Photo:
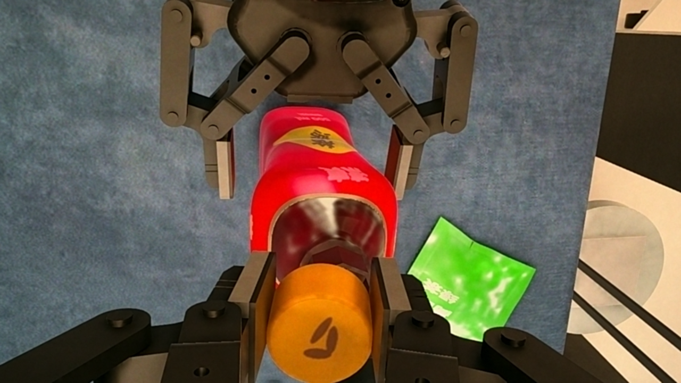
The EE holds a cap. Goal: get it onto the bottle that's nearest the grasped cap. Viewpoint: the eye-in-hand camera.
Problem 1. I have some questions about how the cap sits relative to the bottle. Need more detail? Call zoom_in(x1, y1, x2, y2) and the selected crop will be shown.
zoom_in(180, 173, 390, 383)
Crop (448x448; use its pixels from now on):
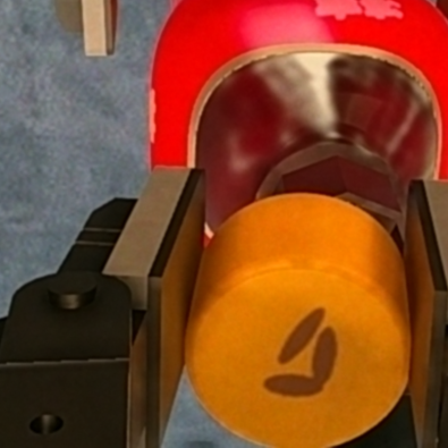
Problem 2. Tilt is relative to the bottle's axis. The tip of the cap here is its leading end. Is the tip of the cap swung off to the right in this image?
Yes.
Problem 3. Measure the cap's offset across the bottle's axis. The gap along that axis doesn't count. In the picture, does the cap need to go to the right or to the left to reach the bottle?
It needs to go to the right.
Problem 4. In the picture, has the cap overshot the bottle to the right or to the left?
It has overshot to the left.
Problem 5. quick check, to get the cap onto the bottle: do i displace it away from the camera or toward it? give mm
away from the camera, 5.7 mm
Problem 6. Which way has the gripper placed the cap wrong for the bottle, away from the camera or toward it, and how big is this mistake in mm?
Toward the camera, 5.7 mm.
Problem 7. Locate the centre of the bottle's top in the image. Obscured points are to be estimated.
[342, 264]
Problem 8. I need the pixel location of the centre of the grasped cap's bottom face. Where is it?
[301, 286]
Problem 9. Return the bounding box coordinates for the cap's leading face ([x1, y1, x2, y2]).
[197, 192, 406, 373]
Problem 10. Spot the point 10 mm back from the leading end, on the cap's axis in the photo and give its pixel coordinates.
[299, 326]
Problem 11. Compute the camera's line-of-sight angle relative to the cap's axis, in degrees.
32.2
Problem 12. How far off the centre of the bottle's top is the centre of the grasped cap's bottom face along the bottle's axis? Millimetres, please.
12.9 mm
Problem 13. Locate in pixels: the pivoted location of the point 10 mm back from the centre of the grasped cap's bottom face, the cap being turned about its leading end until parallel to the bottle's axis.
[308, 324]
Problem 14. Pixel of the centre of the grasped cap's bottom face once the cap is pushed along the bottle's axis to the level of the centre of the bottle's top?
[294, 242]
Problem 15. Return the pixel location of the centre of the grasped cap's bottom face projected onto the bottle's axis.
[353, 309]
